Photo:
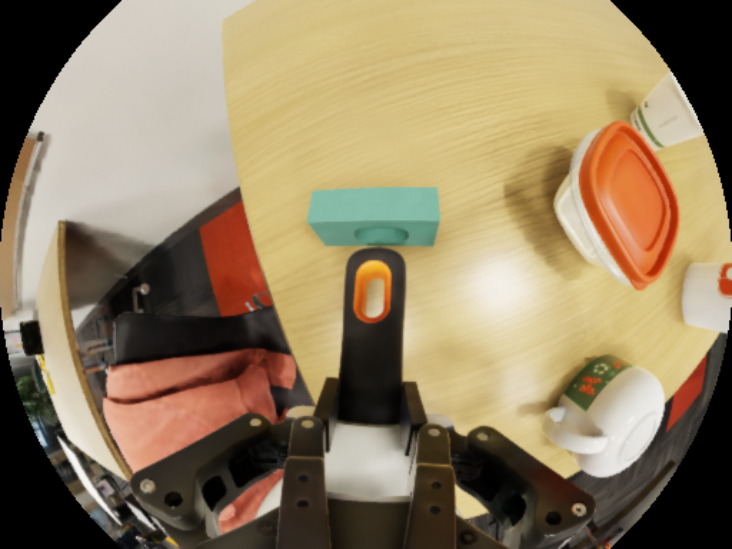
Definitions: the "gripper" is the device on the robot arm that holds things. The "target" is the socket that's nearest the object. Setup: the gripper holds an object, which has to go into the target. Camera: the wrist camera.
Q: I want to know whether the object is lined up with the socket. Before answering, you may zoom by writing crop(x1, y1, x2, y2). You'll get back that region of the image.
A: crop(190, 120, 580, 510)
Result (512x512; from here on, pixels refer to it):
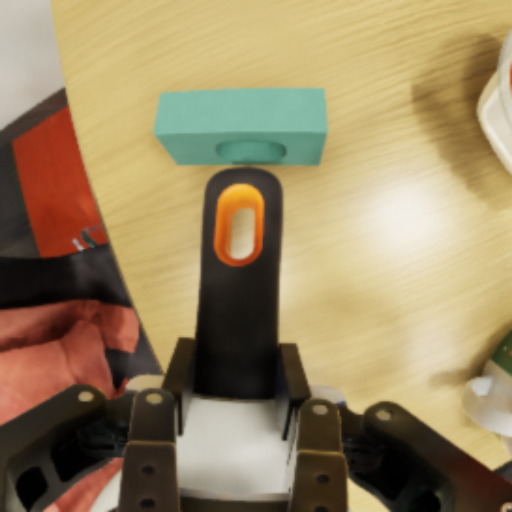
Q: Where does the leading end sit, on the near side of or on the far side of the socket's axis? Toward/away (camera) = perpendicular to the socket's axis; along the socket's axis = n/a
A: Near side
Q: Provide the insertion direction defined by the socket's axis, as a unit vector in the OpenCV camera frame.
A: [0.06, -0.96, 0.28]
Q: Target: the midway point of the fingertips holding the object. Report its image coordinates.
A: [236, 361]
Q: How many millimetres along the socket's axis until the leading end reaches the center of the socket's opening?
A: 16 mm
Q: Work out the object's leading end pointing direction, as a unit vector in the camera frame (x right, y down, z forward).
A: [0.05, -0.95, 0.29]
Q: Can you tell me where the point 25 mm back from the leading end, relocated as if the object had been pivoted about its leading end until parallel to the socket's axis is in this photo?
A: [242, 222]
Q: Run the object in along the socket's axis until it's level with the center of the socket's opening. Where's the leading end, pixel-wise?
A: [246, 141]
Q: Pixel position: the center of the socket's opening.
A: [250, 151]
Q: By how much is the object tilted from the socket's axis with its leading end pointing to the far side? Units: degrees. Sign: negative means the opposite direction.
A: 1.0
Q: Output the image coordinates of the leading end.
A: [245, 171]
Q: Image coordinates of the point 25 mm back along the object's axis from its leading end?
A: [243, 222]
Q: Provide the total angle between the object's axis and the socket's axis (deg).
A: 1.1 deg
